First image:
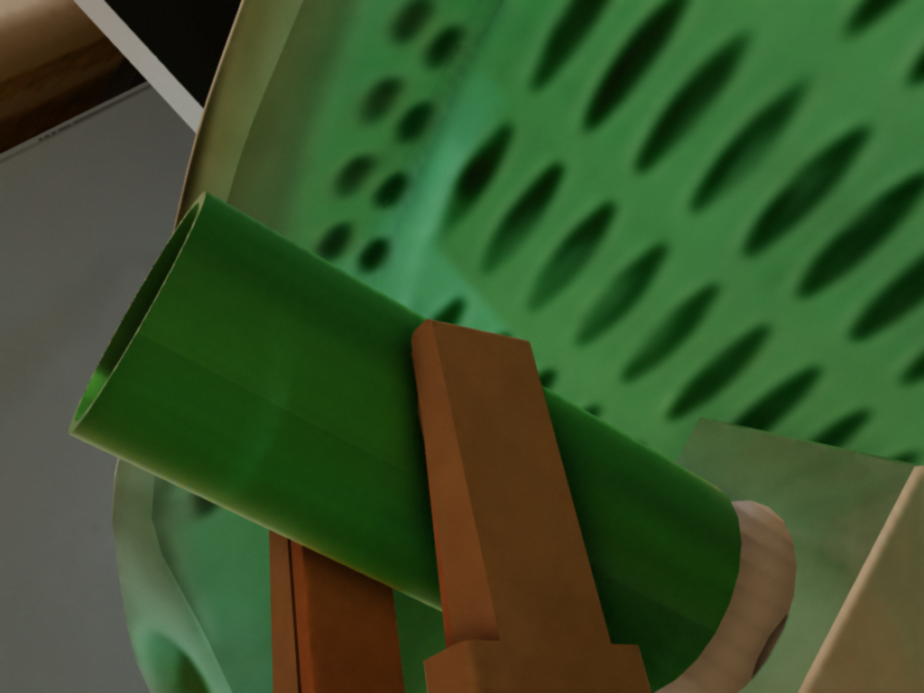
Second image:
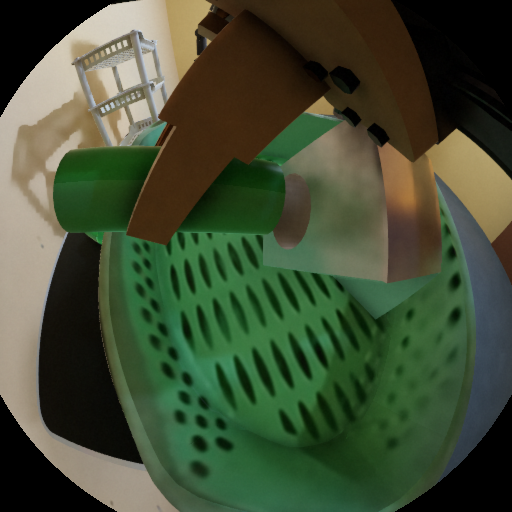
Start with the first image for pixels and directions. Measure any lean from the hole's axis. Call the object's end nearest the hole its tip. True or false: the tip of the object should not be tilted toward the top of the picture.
True
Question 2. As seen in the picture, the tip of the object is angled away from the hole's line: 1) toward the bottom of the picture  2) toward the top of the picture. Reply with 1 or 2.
2
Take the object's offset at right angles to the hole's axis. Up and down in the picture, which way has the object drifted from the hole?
Down
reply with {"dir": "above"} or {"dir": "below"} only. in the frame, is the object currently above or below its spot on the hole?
{"dir": "below"}
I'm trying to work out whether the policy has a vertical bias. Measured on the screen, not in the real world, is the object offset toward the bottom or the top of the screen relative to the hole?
Bottom
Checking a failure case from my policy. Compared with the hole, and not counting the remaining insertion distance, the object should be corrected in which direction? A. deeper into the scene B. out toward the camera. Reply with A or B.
A
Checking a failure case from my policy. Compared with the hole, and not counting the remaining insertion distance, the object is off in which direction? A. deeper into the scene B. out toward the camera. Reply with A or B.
B
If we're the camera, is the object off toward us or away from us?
toward us
